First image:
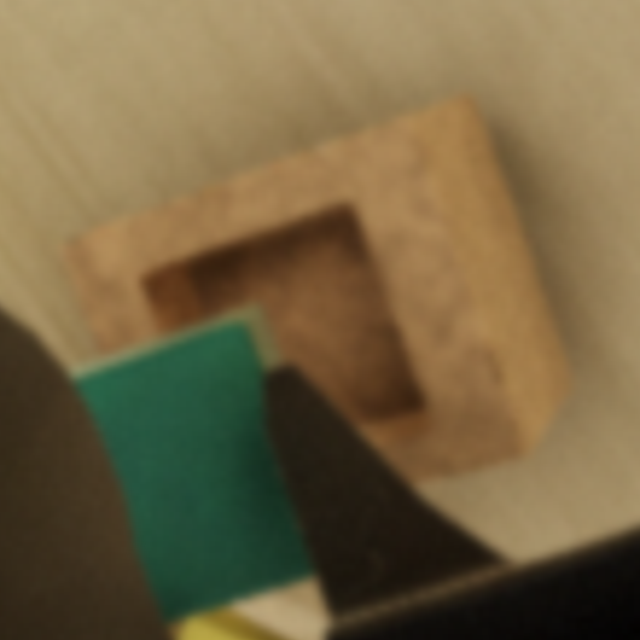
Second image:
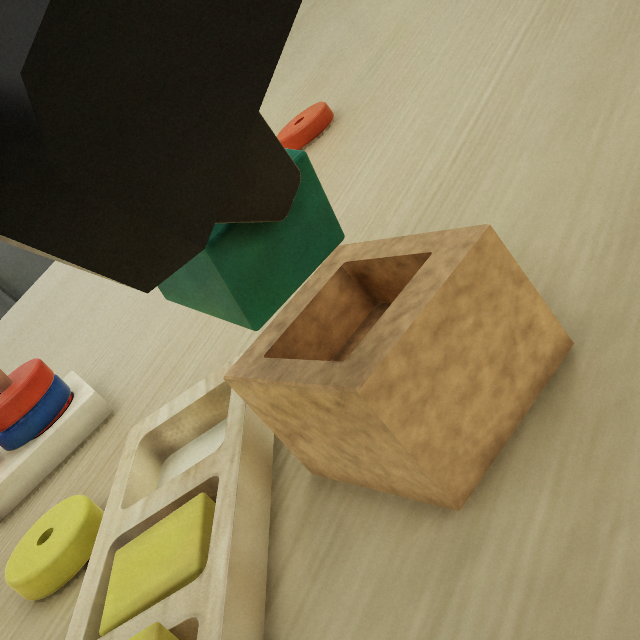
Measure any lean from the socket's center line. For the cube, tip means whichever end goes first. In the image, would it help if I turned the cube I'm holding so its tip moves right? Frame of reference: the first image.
Yes
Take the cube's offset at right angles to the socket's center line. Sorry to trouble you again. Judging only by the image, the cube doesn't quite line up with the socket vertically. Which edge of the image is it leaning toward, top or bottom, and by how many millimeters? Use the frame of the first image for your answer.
Bottom, 10.4 mm
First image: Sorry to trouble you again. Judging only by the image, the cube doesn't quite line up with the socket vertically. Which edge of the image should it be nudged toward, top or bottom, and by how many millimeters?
Top, 10.4 mm
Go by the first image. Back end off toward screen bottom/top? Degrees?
Toward screen top, 9°
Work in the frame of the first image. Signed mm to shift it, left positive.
-6.4 mm
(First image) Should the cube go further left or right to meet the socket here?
right
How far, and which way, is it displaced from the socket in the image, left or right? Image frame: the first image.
6.4 mm left
